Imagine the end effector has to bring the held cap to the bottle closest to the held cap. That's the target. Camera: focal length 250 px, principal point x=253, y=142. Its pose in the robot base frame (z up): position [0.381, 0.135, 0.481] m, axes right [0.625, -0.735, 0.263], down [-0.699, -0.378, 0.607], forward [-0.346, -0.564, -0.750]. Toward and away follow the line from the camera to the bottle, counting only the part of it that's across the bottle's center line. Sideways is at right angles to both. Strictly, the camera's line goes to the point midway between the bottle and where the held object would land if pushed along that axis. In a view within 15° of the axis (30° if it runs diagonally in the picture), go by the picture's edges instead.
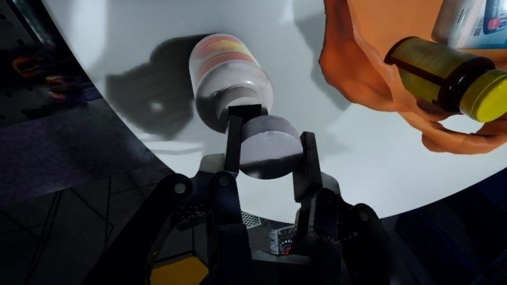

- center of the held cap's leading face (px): x=266, y=138
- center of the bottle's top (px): x=244, y=119
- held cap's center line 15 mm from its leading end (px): x=268, y=156
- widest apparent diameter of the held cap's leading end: 59 px
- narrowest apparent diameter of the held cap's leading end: 43 px
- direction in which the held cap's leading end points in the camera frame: [-0.05, -0.67, 0.74]
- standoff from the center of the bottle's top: 0.0142 m
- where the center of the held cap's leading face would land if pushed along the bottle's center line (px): x=260, y=126
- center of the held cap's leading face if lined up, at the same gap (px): x=250, y=132

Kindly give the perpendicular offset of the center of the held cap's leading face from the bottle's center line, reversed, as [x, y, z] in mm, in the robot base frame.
[-1.4, 12.7, 0.0]

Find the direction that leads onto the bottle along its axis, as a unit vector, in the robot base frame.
[0.00, 0.00, -1.00]

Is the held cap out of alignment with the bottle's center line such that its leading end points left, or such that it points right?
right

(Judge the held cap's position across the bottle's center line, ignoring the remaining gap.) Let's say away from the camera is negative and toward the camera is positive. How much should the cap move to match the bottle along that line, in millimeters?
+10.4 mm

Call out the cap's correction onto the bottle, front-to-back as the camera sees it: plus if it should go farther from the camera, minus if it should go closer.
-10.4 mm
